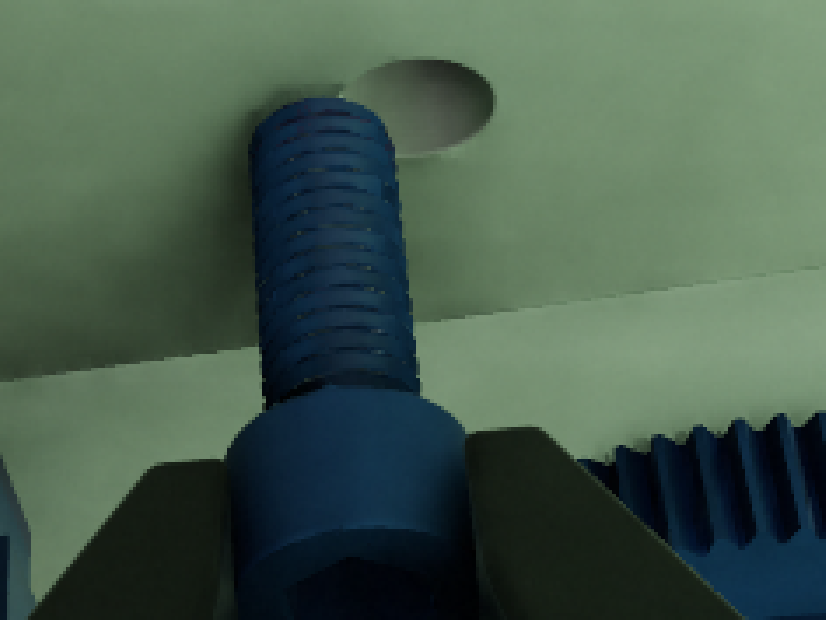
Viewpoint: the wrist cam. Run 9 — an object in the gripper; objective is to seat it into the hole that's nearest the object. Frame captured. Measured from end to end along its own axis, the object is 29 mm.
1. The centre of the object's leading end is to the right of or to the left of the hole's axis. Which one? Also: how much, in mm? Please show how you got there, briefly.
Leading end at (321, 145), hole at (414, 110)
Gap along the axis ≈ 2.0 mm
Pushed straight in, it lands at (318, 116)
Its miss has a component of 96.0 px to the left
Scale that way ≈ 17.56 px/mm
Offset = 96.0 / 17.56 = 5.5 mm
Answer: 5.5 mm left
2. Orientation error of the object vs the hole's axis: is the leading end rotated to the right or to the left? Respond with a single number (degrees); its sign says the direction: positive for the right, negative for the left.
0
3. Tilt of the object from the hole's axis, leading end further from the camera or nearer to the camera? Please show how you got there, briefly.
If it were straight, the object would be seen about 54° from end-on
It's seen about 49° from end-on
Its rear end leans 54 - 49 = 5° nearer to the camera, so its leading end points further from the camera
Answer: further
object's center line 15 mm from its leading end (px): (341, 366)
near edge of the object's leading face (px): (315, 96)
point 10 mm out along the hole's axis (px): (432, 259)
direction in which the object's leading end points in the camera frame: [-0.08, -0.64, 0.76]
